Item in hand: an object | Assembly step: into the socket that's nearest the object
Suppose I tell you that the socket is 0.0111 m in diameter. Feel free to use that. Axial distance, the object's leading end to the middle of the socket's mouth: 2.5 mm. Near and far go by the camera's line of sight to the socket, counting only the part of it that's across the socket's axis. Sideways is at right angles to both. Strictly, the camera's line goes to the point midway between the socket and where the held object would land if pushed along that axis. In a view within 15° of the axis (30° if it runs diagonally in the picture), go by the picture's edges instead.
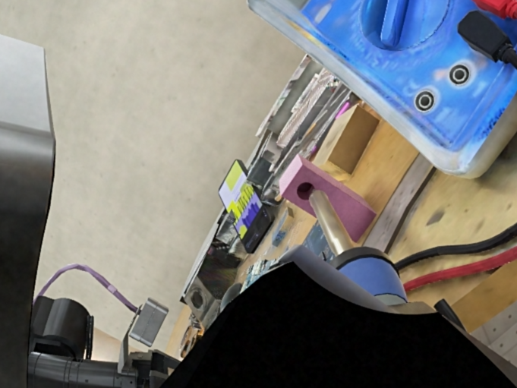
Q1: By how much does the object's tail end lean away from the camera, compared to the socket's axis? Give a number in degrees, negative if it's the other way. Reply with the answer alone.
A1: +3.7
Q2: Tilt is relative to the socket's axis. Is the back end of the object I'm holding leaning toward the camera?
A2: No.
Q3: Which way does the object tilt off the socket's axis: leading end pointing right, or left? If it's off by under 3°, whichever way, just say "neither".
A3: neither
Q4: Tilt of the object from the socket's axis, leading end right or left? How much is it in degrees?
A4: Left, 1.0°
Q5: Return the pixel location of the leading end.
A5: (313, 189)
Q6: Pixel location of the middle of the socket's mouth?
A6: (306, 191)
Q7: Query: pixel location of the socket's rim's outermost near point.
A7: (302, 182)
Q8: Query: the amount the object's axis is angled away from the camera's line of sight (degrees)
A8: 20.2°
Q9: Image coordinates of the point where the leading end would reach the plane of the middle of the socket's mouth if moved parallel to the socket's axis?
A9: (312, 188)
